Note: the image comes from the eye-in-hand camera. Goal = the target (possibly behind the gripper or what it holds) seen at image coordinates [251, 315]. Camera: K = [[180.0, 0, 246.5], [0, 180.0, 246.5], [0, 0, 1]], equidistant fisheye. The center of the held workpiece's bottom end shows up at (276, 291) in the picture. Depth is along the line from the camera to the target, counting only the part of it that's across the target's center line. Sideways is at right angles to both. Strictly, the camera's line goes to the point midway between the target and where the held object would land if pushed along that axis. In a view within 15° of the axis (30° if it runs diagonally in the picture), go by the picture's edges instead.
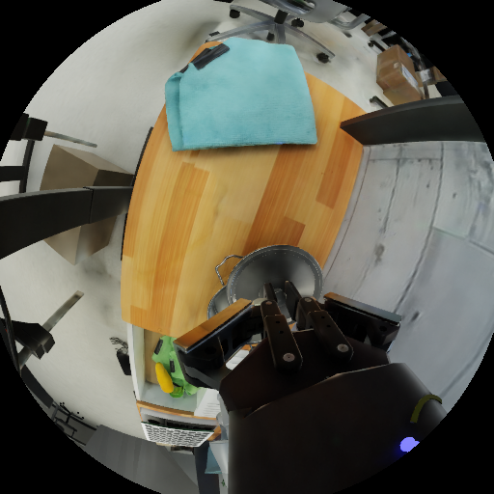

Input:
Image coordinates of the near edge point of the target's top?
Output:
(235, 280)
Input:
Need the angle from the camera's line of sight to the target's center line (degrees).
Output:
40 deg
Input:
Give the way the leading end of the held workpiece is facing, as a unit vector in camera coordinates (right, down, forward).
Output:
[-0.02, -0.33, 0.94]
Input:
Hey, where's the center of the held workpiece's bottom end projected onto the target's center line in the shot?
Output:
(253, 320)
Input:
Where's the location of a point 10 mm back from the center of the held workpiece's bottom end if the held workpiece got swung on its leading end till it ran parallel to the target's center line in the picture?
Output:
(279, 296)
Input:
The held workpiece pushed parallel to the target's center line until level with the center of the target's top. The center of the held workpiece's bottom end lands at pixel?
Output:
(274, 287)
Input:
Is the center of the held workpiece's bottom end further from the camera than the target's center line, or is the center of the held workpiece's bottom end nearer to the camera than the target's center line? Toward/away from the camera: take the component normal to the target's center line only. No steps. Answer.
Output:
Nearer
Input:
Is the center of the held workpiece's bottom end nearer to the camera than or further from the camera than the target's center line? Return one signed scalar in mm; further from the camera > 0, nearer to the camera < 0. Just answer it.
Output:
-24.4
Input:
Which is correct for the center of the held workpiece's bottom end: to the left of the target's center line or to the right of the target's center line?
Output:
Right
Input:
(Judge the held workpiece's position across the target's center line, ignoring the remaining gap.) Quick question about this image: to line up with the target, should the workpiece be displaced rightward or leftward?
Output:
It should be displaced leftward.
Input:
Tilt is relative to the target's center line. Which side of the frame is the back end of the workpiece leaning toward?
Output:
Left
